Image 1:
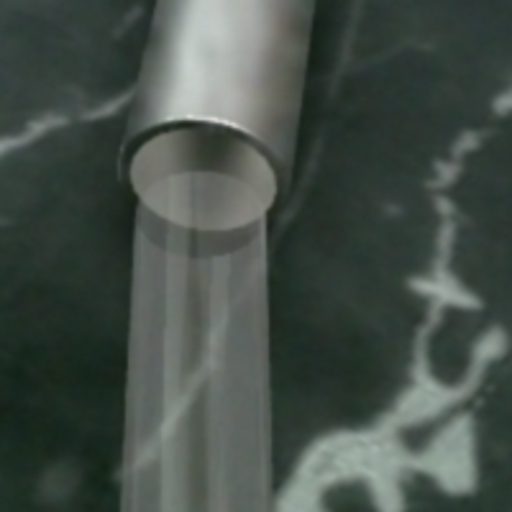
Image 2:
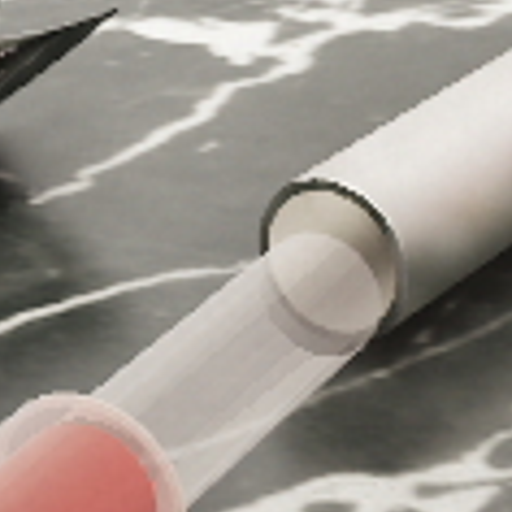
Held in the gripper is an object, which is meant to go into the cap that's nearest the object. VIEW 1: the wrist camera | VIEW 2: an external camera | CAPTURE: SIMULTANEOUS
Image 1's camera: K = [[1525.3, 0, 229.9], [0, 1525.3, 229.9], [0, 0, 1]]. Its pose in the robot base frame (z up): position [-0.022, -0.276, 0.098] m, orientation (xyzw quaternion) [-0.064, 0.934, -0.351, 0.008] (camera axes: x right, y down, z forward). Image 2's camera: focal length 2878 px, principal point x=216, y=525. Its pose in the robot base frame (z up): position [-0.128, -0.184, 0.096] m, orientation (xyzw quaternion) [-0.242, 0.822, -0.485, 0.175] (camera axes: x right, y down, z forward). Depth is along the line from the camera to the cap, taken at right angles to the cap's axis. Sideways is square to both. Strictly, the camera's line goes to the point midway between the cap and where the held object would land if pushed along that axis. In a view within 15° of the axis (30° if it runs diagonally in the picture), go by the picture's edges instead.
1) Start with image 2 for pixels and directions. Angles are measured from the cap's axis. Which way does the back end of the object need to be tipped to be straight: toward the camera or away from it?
The back end needs to be tipped away from the camera.
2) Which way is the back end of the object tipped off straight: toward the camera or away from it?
The back end is tipped toward the camera.
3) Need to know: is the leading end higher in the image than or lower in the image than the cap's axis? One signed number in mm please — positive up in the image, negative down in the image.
-1.7
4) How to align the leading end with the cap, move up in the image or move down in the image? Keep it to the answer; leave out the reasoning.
up
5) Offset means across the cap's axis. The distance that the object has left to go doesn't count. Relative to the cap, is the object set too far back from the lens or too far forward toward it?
Too far back from the lens, 1.2 mm.
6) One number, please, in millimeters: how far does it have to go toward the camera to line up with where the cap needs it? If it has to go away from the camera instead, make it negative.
+1.2 mm
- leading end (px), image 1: x=200, y=215
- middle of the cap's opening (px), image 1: x=203, y=181
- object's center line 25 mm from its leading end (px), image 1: x=196, y=481
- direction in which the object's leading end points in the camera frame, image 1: [0.00, -0.75, 0.66]
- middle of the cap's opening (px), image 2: x=331, y=262
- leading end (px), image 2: x=320, y=294
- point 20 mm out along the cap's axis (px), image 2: x=185, y=356
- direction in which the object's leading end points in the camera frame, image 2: [0.46, -0.43, 0.77]
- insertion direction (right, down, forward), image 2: [0.57, -0.41, 0.71]
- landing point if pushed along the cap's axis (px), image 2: x=333, y=286
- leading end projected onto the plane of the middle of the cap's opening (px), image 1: x=203, y=198
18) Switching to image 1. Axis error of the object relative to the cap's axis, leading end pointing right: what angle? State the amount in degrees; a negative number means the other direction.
-7
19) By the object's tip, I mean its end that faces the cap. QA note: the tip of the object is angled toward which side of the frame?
Left
